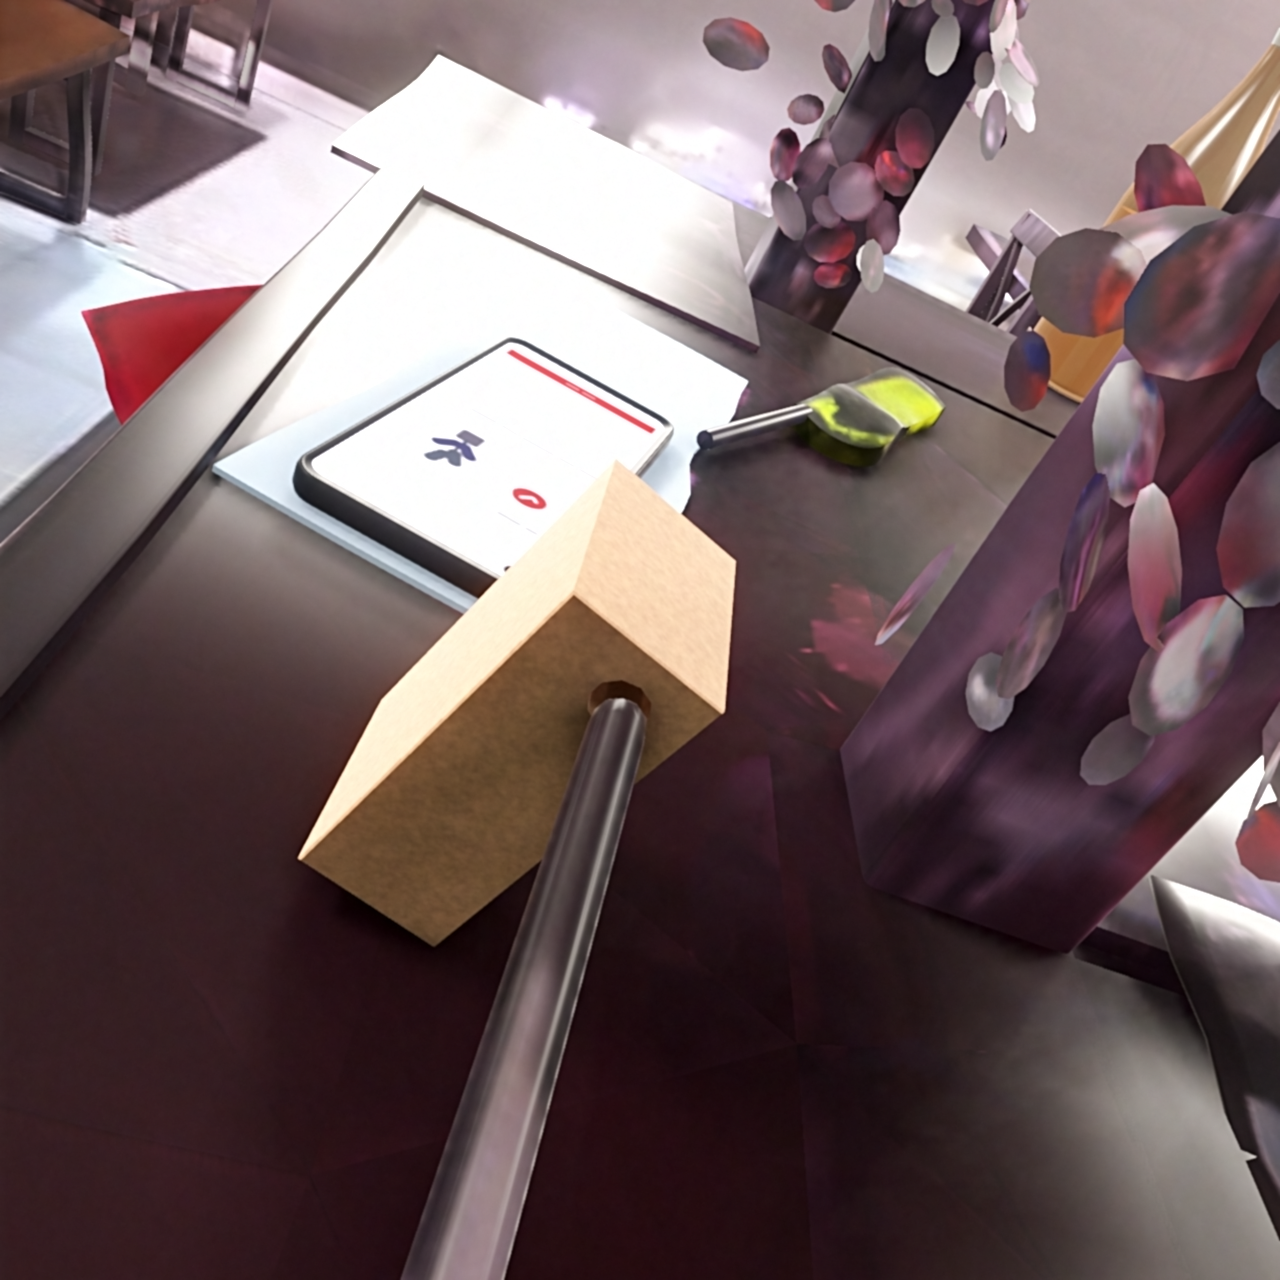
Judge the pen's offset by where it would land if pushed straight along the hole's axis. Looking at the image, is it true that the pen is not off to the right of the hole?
No

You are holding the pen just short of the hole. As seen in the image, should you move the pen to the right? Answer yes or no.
No

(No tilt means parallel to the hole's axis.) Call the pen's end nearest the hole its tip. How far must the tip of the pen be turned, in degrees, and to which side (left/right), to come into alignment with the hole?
3 degrees, left

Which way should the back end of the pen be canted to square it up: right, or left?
It should be canted right.

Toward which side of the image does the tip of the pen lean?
Right

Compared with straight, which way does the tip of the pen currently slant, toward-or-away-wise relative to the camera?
Toward the camera

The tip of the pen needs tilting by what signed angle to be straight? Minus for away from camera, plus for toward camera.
-2°
